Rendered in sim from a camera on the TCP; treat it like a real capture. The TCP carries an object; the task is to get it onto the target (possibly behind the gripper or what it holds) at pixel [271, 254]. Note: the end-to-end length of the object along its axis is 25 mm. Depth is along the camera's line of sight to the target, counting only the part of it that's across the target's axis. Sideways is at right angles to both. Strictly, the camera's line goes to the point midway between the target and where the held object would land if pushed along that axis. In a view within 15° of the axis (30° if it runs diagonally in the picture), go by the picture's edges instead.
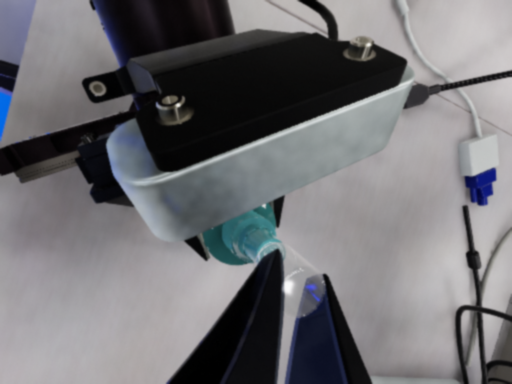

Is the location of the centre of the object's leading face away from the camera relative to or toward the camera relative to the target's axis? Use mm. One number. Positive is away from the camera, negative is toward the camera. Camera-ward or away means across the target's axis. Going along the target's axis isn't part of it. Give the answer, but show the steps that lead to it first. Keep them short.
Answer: Leading end at (275, 265), target at (271, 254)
Gap along the axis ≈ 1.6 mm
Pushed straight on, it lands at (274, 263)
Its miss has a component of 7.6 px away from the camera
Scale that way ≈ 1.99 px/mm
Offset = 7.6 / 1.99 = 3.8 mm
Answer: +3.8
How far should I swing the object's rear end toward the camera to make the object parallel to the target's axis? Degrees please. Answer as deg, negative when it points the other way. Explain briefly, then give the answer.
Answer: If it were straight, the object would be seen about 32° from end-on
It's seen about 31° from end-on
Its rear end leans 32 - 31 = 1° toward the camera, so its leading end points away from the camera
Answer: -1
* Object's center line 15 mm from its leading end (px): (289, 280)
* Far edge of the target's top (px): (282, 264)
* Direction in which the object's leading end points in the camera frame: [-0.30, -0.13, 0.94]
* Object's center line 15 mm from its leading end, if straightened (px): (290, 279)
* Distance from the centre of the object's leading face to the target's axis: 4.3 mm
